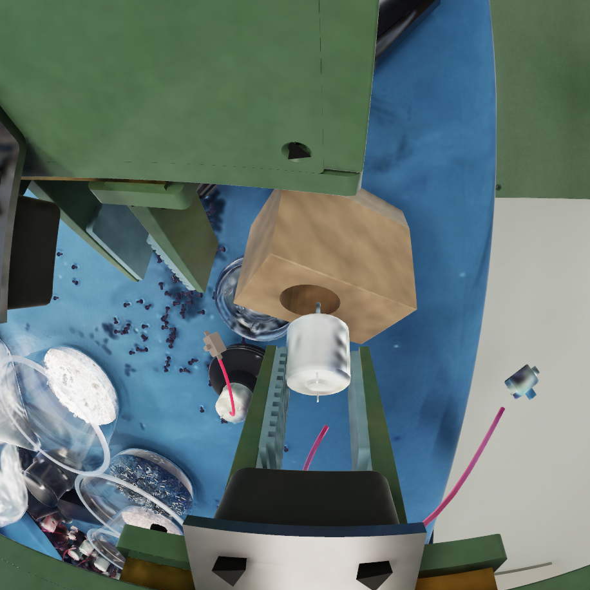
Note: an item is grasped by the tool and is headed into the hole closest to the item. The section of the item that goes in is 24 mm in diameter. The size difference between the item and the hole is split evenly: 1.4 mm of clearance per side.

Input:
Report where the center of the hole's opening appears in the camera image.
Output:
(309, 301)
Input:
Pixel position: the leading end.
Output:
(318, 303)
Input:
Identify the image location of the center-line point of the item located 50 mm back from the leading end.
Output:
(317, 420)
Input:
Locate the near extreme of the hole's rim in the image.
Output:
(311, 284)
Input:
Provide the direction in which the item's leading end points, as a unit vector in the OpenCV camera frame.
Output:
[0.02, -0.74, 0.67]
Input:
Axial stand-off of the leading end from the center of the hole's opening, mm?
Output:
5.5 mm
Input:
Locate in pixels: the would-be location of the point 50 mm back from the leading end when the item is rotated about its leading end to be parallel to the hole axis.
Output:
(307, 423)
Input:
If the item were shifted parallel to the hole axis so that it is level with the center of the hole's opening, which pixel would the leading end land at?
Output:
(319, 292)
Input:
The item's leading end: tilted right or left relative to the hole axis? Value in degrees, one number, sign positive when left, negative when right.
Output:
+3
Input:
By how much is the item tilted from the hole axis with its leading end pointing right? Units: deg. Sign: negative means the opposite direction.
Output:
-3
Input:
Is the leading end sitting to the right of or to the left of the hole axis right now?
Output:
right
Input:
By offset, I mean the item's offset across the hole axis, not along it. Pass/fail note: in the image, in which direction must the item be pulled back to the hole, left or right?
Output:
Left
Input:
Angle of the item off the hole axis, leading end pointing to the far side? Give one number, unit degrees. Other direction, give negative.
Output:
+6
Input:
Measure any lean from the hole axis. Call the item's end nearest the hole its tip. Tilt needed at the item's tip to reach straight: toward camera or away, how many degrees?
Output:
Toward, 6°
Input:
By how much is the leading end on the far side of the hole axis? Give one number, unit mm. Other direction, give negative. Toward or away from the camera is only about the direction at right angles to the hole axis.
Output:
-8.2
